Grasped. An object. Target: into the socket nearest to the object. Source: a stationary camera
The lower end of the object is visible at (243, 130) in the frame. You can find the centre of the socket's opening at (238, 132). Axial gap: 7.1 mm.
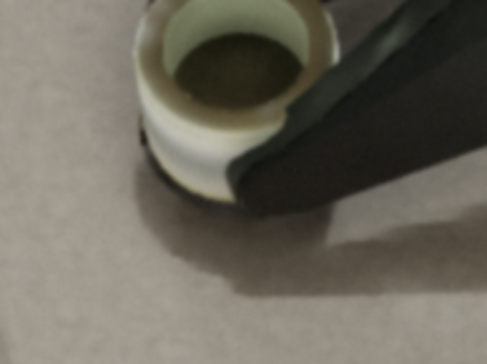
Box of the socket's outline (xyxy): [138, 48, 338, 218]
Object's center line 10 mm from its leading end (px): (236, 58)
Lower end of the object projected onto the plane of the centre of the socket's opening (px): (229, 180)
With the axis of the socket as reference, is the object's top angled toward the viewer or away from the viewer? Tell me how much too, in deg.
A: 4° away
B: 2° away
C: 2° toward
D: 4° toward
D
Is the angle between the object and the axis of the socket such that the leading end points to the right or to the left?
Right
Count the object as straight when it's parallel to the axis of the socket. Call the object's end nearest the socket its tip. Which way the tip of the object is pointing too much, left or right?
It points too much to the right.
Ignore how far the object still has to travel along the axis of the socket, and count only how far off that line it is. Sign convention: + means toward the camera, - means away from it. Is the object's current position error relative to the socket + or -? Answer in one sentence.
The error is +.
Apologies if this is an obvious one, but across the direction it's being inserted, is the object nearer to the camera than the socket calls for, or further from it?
nearer
